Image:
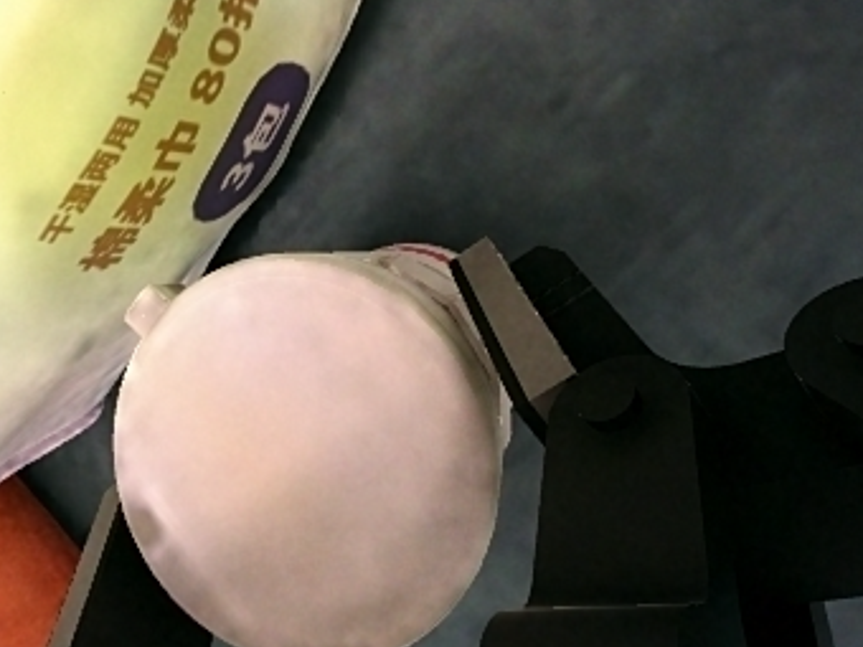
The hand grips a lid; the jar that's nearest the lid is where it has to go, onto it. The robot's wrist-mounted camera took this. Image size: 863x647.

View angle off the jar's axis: 27.0°
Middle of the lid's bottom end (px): (316, 431)
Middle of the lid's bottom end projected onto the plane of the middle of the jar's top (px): (358, 394)
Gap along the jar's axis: 18.4 mm

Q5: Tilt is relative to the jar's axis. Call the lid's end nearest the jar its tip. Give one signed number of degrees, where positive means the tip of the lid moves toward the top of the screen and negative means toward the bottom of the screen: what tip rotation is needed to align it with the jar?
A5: 6.2

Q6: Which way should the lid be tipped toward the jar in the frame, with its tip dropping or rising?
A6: rising
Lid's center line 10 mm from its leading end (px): (295, 450)

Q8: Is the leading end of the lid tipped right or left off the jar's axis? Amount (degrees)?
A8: 6.2° left

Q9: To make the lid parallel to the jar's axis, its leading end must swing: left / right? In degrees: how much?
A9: 6.2° right

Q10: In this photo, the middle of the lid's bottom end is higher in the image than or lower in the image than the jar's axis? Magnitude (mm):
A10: 1.7 mm higher
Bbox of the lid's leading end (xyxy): [157, 252, 502, 617]
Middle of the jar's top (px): (351, 403)
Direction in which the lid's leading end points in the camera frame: [0.31, 0.06, 0.95]
